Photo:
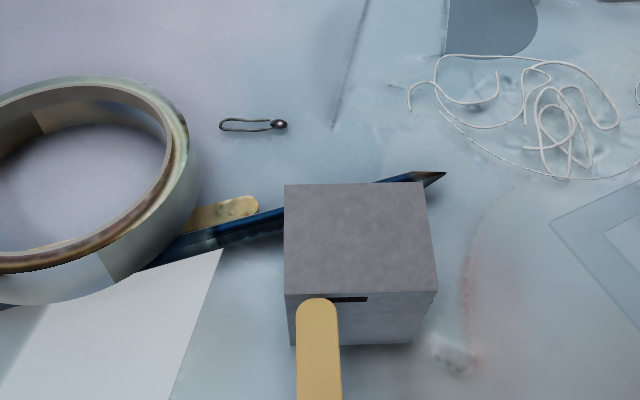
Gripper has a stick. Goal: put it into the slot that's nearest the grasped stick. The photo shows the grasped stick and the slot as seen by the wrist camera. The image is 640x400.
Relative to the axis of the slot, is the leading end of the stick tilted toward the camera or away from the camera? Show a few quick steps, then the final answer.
If it were straight, the stick would be seen about 68° from end-on
It's seen about 62° from end-on
Its tail end leans 68 - 62 = 6° toward the camera, so its leading end points away from the camera
Answer: Away
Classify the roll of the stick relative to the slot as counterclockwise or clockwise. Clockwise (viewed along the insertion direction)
Counterclockwise
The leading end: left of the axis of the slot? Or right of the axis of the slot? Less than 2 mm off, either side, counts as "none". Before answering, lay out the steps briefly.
Leading end at [316, 299], slot at [344, 299]
Gap along the axis ≈ 0.9 mm
Pushed straight in, it lands at [315, 295]
Its miss has a component of 28.8 px left
Scale that way ≈ 4.15 px/mm
Offset = 28.8 / 4.15 = 6.9 mm
Answer: Left
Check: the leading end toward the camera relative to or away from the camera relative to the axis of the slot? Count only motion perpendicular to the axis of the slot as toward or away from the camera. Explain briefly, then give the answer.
Leading end at [316, 299], slot at [344, 299]
Gap along the axis ≈ 0.9 mm
Pushed straight in, it lands at [315, 295]
Its miss has a component of 5.0 px toward the camera
Scale that way ≈ 1.56 px/mm
Offset = 5.0 / 1.56 = 3.2 mm
Answer: Toward
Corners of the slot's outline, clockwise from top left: [322, 297], [368, 296], [366, 301], [322, 302]
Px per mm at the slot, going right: 4.1
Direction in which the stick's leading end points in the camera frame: [-0.04, -0.79, 0.62]
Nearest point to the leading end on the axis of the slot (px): [345, 303]
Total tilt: 6°
